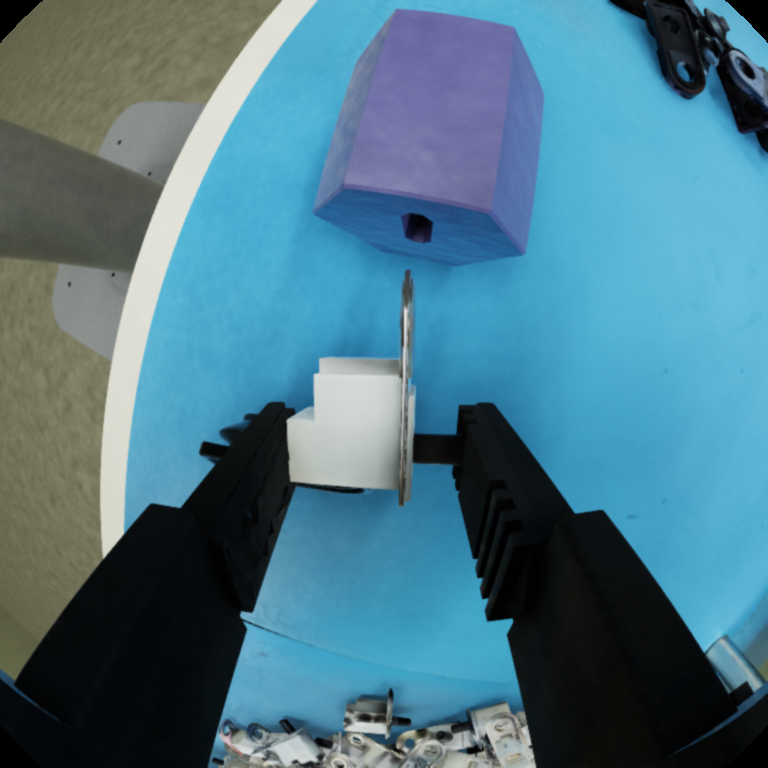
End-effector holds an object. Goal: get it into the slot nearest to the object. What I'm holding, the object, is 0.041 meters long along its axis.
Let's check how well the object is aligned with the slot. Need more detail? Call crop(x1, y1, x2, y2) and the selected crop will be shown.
crop(170, 180, 560, 570)
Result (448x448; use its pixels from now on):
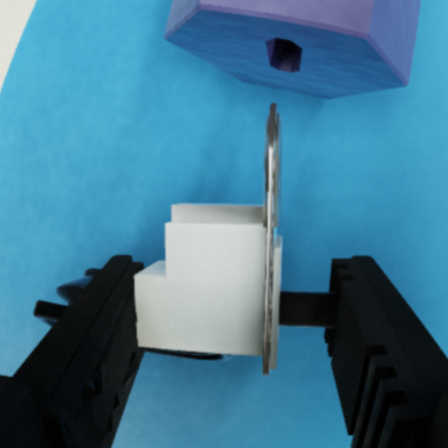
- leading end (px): (274, 104)
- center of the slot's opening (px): (284, 57)
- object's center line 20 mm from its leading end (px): (272, 231)
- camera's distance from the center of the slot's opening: 6.6 cm
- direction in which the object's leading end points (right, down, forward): [0.02, -0.99, -0.12]
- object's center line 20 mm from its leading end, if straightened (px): (248, 227)
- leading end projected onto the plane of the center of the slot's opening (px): (284, 58)
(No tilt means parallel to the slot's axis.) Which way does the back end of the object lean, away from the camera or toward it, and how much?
Toward the camera, 4 degrees.
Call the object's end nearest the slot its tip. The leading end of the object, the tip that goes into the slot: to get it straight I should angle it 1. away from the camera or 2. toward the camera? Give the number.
2
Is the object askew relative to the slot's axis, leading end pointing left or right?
left
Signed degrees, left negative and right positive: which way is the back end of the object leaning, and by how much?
+11°
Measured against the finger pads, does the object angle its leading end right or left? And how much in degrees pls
right, 1°
